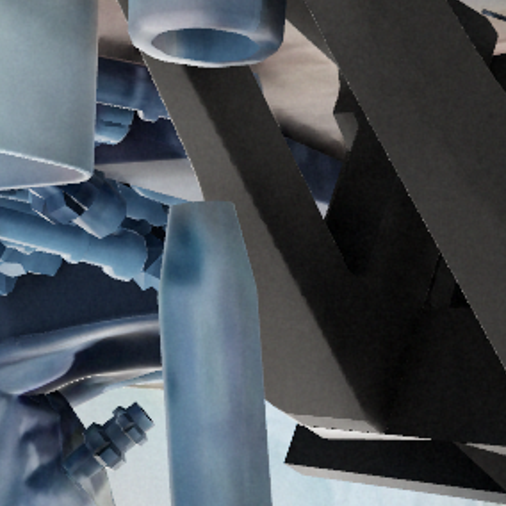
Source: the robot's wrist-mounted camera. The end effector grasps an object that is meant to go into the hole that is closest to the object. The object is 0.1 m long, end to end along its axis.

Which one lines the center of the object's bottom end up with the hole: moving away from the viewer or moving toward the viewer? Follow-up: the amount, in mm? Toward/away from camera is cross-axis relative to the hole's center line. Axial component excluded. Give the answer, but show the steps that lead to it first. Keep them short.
Leading end at (201, 205), hole at (205, 45)
Gap along the axis ≈ 14.5 mm
Pushed straight in, it lands at (207, 68)
Its miss has a component of 22.9 px away from the viewer
Scale that way ≈ 2.94 px/mm
Offset = 22.9 / 2.94 = 7.8 mm
Answer: toward, 7.8 mm
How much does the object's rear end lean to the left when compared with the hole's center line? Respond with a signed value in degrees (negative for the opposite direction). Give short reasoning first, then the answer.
Leading end at (201, 205)
20 mm back along its center line: (214, 397)
If it were straight, that would be at (191, 397)
The difference has a component of 22.4 px to the right
At about 9.62 px/mm, that's 22.4 / 9.62 = 2.3 mm
Its rear end leans asin(2.3 / 20) = 7° that way, so its leading end points to the left
Answer: -7
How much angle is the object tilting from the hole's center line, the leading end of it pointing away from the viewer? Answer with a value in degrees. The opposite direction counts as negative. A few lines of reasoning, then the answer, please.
If it were straight, the object would be seen about 81° from end-on
It's seen about 82° from end-on
Its rear end leans 82 - 81 = 1° away from the viewer, so its leading end points toward the viewer
Answer: -1
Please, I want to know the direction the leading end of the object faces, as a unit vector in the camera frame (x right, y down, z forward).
[-0.07, -1.00, 0.02]
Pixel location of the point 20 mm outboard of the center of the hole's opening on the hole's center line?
(195, 249)
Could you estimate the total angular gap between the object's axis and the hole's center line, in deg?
7°
